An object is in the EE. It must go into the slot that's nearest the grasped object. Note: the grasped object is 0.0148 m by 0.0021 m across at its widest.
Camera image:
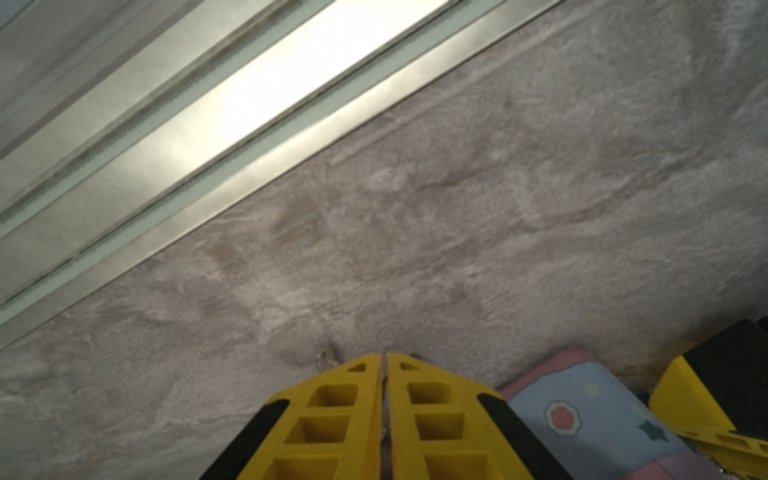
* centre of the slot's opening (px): [379, 440]
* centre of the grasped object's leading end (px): [381, 437]
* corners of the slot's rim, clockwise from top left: [383, 419], [391, 423], [374, 465], [365, 459]
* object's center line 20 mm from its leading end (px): [385, 400]
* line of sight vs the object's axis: 33°
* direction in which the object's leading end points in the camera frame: [-0.07, 0.94, 0.33]
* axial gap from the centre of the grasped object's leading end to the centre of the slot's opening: 0.0029 m
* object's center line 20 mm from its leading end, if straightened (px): [385, 401]
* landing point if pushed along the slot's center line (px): [380, 442]
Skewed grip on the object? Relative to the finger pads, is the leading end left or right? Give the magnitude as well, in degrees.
left, 6°
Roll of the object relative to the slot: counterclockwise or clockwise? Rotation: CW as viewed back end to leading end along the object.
clockwise
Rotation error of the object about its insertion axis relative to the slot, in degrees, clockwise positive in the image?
+12
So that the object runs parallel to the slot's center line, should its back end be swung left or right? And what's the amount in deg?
right, 1°
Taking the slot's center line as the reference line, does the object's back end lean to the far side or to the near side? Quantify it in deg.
far side, 1°
